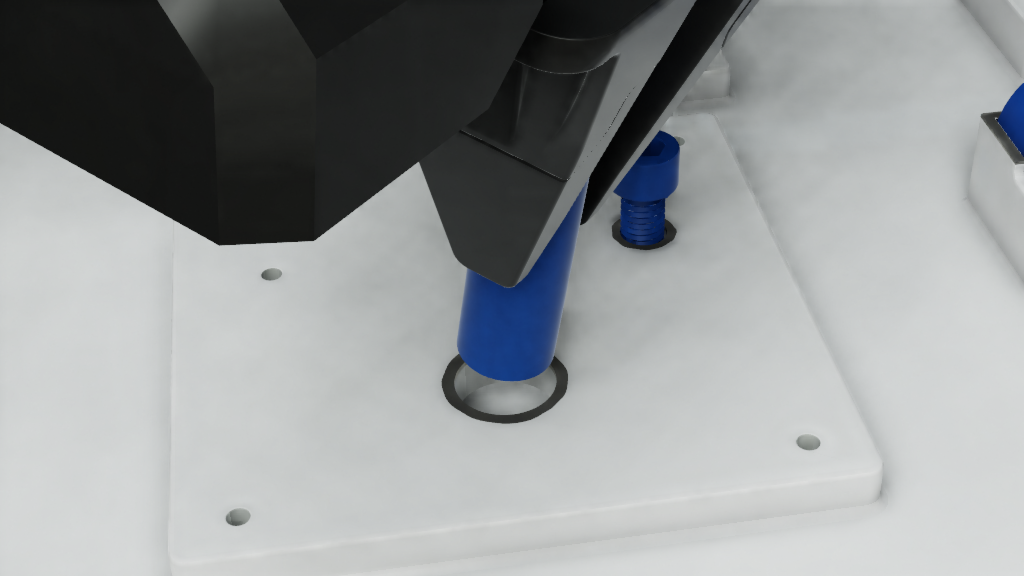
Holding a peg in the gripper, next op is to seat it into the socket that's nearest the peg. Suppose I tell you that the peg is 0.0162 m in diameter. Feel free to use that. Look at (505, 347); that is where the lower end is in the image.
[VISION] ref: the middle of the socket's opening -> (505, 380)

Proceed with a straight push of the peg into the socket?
Not yet. Tilt the peg's upper end 9 degrees to the left and 6 degrees further from the camera, pivoting on its lower end. Then slide it straight in.
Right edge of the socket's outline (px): (556, 378)
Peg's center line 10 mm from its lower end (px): (512, 304)
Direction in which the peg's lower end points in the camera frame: [-0.12, 0.73, 0.67]
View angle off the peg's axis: 46 degrees
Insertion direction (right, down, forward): [0.03, 0.79, 0.61]
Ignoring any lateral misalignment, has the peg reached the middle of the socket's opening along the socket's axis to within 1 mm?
No
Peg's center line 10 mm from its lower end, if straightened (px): (503, 299)
